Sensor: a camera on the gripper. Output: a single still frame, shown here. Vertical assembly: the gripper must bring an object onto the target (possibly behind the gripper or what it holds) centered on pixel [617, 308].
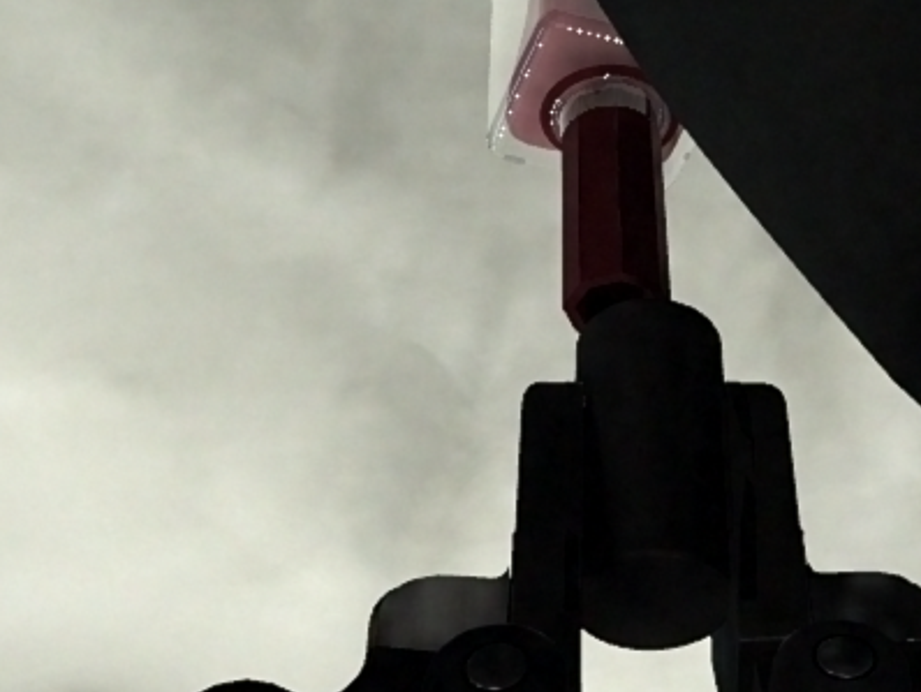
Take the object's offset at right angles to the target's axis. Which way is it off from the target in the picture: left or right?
Right

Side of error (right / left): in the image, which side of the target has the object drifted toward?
Right

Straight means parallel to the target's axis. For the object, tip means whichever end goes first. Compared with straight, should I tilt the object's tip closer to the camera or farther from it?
Closer to the camera.

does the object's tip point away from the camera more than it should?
yes

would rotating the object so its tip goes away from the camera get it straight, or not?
no

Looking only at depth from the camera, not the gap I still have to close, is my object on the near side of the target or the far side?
It's on the far side.
